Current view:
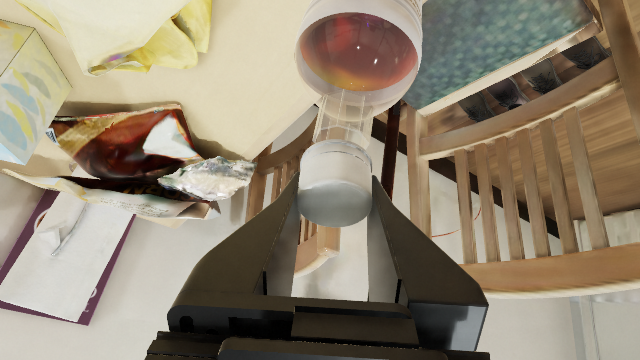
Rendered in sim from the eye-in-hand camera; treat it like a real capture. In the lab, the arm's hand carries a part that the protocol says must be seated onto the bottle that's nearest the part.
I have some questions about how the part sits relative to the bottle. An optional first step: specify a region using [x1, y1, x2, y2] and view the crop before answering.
[250, 80, 410, 240]
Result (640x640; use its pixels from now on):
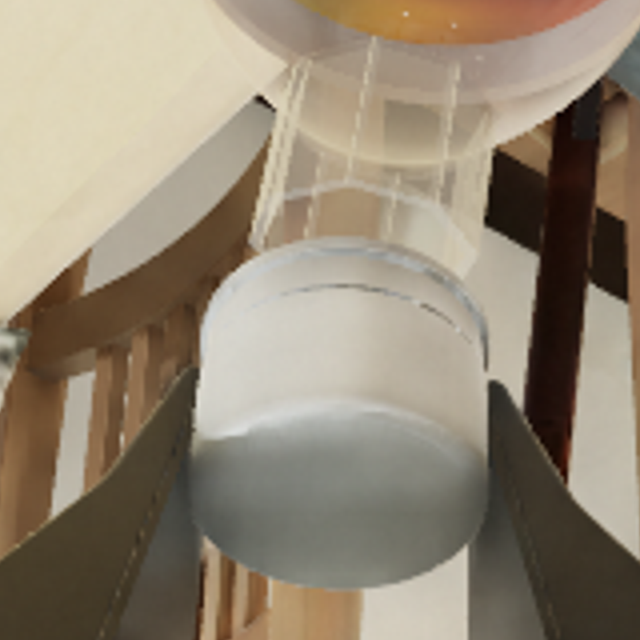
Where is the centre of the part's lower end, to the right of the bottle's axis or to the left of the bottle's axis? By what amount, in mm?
0 mm
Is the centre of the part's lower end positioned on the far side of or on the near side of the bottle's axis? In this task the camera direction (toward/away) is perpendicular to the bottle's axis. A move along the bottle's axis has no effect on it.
Far side
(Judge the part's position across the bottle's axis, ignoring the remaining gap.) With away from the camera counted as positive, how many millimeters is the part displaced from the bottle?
3 mm
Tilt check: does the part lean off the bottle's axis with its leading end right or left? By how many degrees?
6 degrees left
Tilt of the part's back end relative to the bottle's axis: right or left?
Right
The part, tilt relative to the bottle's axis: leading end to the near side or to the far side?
Far side
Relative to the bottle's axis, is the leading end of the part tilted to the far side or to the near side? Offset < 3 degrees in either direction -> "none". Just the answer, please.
Far side
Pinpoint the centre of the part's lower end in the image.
[344, 342]
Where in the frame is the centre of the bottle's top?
[362, 250]
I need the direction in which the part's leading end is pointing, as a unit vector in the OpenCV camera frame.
[0.05, -0.74, 0.67]
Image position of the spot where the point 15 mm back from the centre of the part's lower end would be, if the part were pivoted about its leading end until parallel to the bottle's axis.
[322, 463]
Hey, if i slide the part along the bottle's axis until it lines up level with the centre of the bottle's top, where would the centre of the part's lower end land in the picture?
[358, 265]
